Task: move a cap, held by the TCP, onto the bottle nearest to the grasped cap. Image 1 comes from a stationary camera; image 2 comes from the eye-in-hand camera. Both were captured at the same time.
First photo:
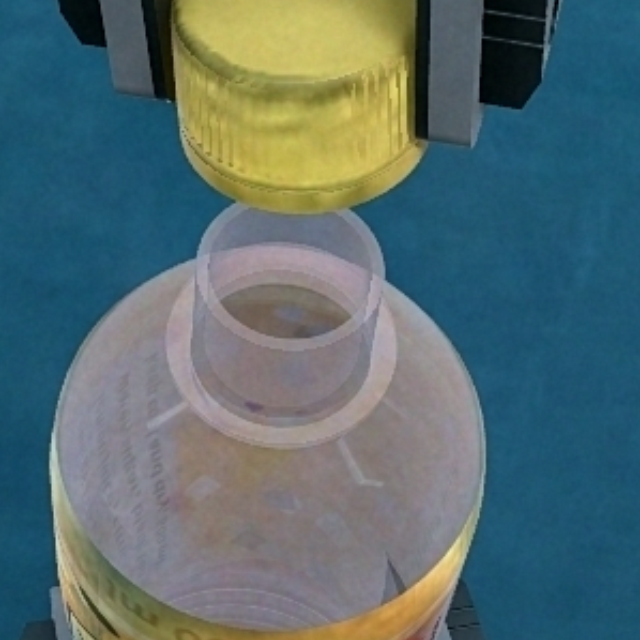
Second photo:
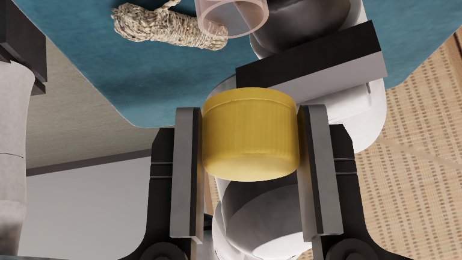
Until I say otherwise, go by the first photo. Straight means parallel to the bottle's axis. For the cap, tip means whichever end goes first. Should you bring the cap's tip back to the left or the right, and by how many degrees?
The left, 8°

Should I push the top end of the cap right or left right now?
Right

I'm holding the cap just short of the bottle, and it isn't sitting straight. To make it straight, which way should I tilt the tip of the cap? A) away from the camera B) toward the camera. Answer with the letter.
A

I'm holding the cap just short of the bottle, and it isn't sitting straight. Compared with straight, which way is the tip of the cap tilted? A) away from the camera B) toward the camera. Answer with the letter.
B

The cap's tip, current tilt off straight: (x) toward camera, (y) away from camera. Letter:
x

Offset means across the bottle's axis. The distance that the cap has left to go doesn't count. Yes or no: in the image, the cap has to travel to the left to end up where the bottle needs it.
No

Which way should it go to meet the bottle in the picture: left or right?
Right

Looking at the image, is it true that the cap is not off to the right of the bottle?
Yes
